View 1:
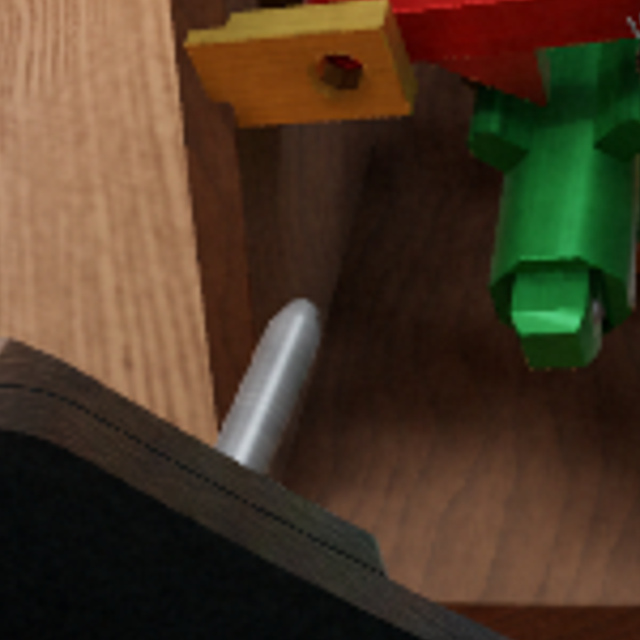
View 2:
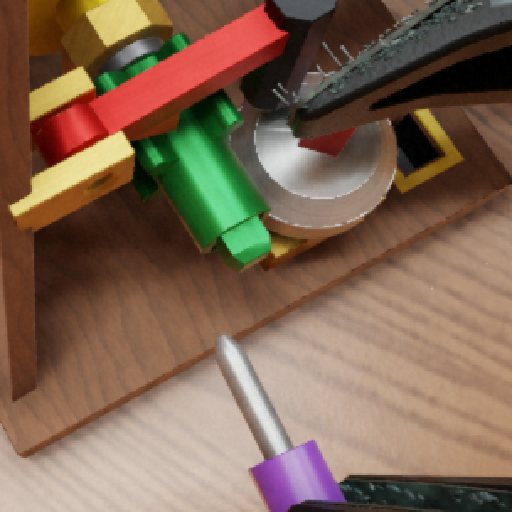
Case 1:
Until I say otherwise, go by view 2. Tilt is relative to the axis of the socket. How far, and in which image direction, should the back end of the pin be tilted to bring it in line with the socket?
5° to the right
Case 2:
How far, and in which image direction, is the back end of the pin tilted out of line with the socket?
5° to the left
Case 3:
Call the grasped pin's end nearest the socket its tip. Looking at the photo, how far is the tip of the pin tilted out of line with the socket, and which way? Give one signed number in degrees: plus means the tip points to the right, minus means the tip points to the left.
5°
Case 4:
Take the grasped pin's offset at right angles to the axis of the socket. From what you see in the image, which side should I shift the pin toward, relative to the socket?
The left
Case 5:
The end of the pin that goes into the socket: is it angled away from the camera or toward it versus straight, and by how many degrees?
Away from the camera, 3°
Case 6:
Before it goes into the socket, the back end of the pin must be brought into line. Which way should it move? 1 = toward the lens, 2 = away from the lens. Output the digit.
2
